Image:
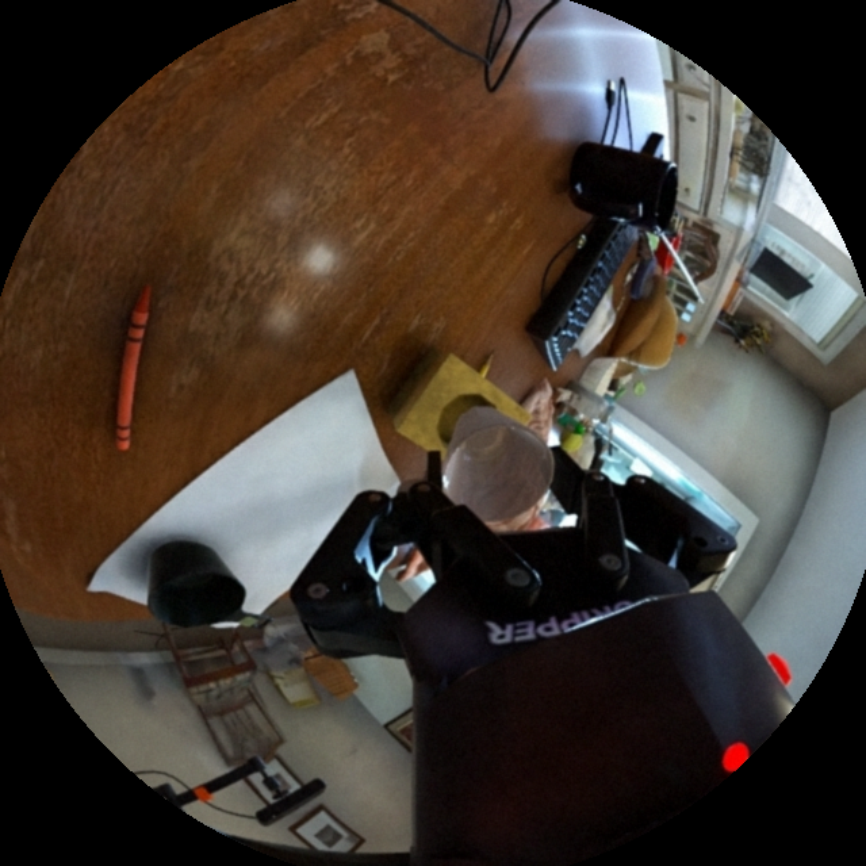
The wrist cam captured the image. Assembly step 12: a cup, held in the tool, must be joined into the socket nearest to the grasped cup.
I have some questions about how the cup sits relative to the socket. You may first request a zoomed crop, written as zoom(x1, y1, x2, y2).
zoom(420, 340, 590, 510)
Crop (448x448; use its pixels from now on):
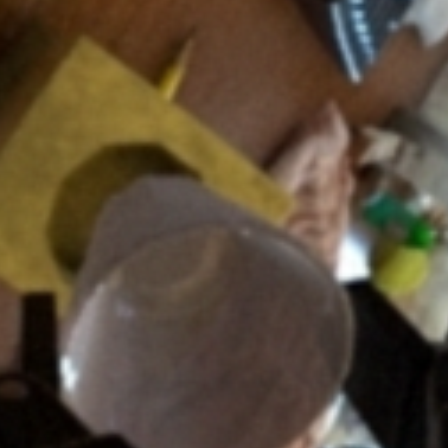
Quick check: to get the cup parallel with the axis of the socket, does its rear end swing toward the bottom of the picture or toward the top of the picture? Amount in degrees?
up, 9 degrees
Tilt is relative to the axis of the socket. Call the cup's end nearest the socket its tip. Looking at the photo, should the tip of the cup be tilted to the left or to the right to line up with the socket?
To the left.
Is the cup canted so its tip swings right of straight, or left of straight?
Right
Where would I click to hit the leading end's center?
(161, 239)
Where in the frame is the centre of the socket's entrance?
(131, 226)
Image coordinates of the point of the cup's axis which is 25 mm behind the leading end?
(179, 285)
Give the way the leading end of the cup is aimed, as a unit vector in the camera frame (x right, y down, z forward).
[-0.03, -0.42, 0.91]
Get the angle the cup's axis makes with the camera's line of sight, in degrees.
26 degrees
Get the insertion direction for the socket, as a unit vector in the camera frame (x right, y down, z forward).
[-0.16, -0.26, 0.95]
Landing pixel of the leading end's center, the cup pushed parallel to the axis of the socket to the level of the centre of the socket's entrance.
(138, 219)
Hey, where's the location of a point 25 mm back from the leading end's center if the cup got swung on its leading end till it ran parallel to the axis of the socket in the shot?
(195, 267)
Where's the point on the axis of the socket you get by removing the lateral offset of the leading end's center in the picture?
(154, 246)
